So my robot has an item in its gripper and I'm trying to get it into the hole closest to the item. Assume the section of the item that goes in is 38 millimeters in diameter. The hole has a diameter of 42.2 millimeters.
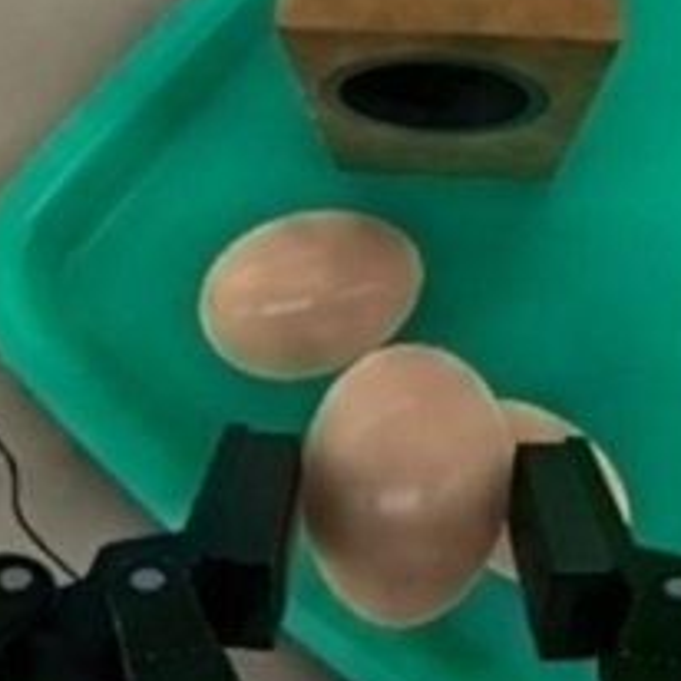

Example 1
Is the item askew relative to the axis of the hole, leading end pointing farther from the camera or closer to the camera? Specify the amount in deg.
closer, 6.4 degrees
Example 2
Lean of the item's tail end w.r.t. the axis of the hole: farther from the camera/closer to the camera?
farther
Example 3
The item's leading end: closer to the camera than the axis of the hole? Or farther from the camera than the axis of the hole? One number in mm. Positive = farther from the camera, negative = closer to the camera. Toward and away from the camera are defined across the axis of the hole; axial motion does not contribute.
-3
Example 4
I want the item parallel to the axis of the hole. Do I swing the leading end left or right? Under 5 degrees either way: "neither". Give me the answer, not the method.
neither
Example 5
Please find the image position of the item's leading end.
(417, 344)
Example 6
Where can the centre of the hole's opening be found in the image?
(434, 99)
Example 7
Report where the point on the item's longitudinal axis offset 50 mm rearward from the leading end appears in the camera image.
(398, 579)
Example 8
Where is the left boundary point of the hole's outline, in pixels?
(338, 95)
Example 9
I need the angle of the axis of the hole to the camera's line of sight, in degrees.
69.8 degrees
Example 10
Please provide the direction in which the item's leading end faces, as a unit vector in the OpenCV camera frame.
[0.08, -0.98, 0.18]
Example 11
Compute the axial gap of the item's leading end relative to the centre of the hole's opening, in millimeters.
53 mm
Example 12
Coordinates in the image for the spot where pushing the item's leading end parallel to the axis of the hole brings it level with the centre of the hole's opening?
(430, 95)
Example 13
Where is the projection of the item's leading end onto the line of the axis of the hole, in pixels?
(421, 345)
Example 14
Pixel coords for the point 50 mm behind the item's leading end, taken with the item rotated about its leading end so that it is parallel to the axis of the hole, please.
(403, 586)
